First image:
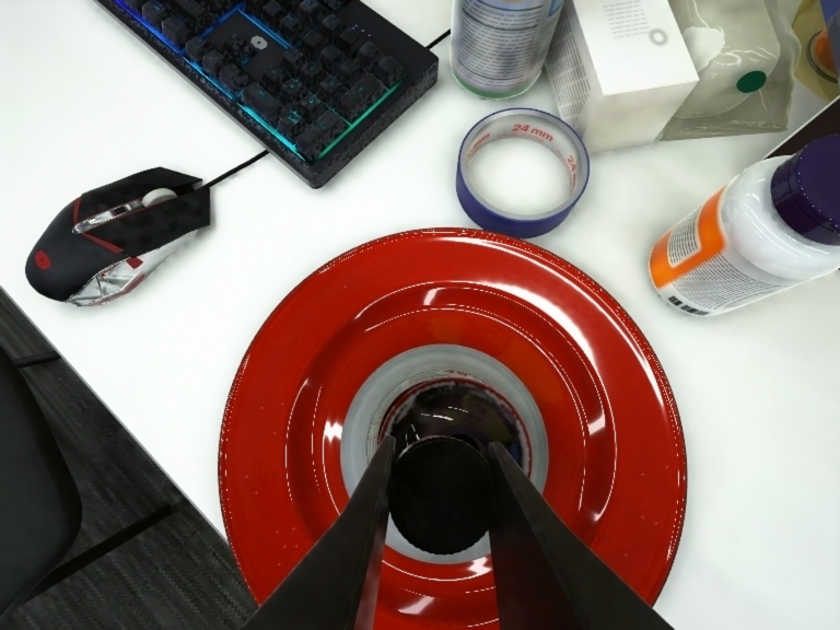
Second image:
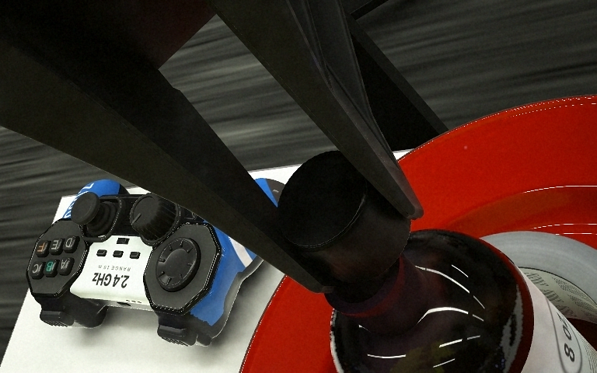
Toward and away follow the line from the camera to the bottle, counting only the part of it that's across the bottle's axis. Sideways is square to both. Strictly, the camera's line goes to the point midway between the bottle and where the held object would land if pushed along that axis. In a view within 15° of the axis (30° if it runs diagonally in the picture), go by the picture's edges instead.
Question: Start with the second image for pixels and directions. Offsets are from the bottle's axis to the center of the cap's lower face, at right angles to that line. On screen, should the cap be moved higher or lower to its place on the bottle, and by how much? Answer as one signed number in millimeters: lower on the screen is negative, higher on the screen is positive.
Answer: -8.3 mm
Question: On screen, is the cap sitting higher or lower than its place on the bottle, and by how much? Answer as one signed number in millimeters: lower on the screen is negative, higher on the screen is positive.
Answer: +8.3 mm
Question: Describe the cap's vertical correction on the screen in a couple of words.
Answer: Move it down
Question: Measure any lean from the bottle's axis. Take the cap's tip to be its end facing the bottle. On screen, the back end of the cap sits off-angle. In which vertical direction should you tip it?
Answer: Up
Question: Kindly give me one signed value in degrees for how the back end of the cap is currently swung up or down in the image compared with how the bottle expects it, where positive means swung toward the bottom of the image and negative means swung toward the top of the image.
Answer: +3°
